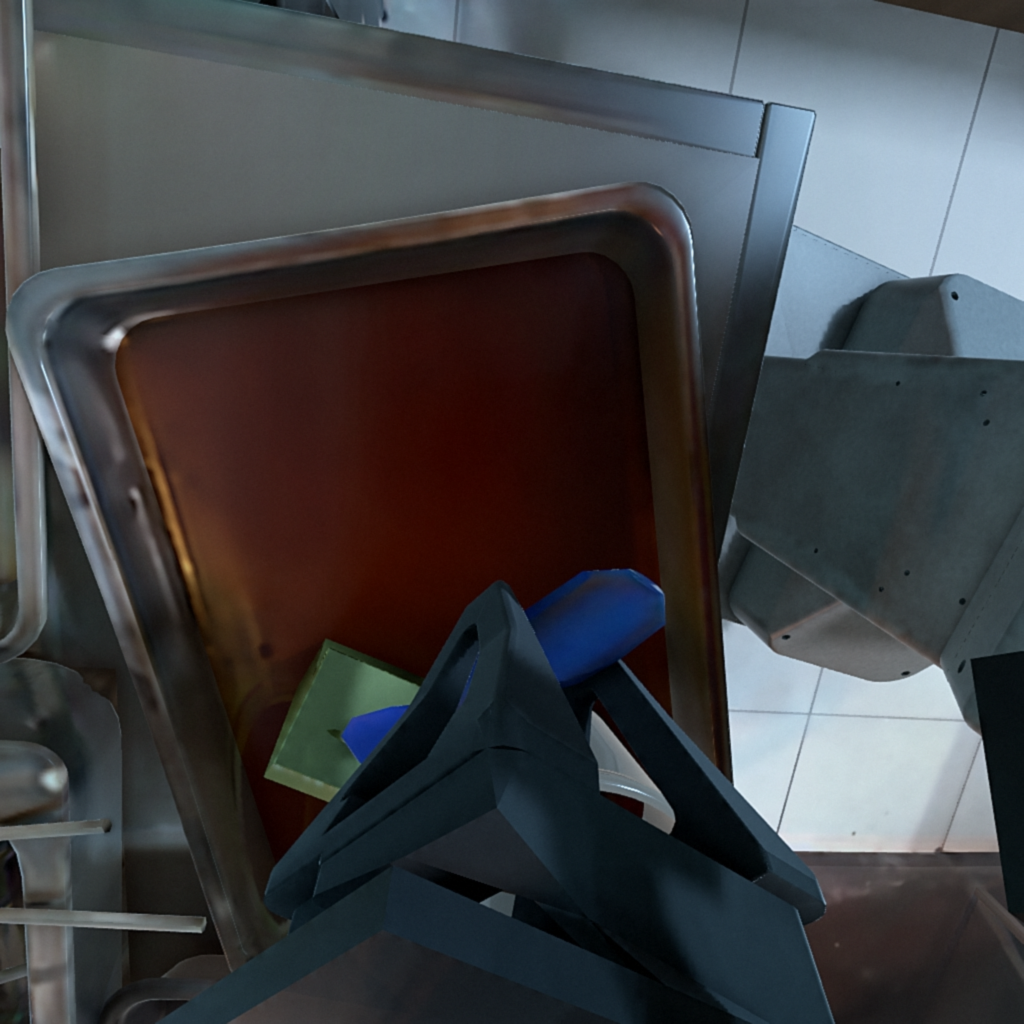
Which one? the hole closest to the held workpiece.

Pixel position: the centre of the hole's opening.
(372, 746)
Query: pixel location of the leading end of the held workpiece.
(366, 761)
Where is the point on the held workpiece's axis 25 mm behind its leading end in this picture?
(408, 735)
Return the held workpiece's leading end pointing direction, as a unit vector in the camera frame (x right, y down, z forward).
[-0.65, 0.53, 0.55]
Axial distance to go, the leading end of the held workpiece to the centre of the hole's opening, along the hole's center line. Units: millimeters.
Hard to tell when looking along the axis: roughly 4 to 31 mm. A look from the side would help.
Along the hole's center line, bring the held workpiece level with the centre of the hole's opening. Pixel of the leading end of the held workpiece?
(352, 769)
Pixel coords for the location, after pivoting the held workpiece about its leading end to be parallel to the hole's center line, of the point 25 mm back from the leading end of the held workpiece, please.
(382, 751)
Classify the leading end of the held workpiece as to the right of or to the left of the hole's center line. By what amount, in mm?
6.4 mm left
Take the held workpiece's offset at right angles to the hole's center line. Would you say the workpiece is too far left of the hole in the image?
Yes
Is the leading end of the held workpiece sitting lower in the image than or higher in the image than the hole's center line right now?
lower
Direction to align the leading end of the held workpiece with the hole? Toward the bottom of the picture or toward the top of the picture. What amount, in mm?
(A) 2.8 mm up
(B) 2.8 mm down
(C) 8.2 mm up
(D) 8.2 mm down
C
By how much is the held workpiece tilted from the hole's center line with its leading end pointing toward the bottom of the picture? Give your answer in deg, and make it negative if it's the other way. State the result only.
12
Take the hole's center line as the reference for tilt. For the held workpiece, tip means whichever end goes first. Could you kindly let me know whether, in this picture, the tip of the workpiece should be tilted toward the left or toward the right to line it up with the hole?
The tip should be tilted toward the right.
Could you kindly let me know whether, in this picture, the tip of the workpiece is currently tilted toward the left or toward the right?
The tip is tilted toward the left.
